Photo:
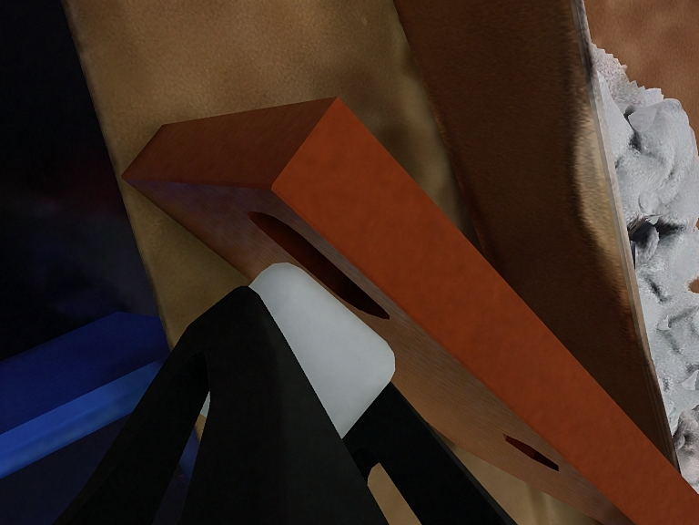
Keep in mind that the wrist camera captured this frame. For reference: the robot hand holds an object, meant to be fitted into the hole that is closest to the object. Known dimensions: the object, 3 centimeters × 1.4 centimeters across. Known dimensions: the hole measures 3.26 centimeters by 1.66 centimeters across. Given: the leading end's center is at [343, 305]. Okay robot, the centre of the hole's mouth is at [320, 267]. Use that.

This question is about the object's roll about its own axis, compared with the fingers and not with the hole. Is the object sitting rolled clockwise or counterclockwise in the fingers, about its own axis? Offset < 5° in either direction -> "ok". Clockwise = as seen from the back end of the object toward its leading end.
Counterclockwise
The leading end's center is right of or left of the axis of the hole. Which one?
Right
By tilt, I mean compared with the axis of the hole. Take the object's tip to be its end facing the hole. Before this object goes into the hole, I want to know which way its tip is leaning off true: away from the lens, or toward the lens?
Toward the lens
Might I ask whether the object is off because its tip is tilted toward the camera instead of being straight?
Yes
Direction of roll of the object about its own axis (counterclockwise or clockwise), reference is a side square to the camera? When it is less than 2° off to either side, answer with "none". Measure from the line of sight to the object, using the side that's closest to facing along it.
Clockwise
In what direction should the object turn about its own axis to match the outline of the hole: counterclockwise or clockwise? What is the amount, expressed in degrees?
17° clockwise
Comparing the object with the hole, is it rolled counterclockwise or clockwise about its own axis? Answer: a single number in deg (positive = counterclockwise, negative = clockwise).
17
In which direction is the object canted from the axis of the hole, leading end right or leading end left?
Right
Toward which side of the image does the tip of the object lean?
Right
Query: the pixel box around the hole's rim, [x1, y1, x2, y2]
[247, 211, 389, 318]
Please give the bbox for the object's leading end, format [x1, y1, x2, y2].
[287, 256, 400, 353]
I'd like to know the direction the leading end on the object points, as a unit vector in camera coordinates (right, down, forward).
[0.65, -0.76, 0.08]
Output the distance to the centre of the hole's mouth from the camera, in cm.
11.8 cm
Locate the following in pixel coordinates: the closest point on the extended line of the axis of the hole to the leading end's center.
[310, 282]
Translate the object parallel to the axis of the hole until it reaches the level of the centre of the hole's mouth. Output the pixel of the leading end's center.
[353, 290]
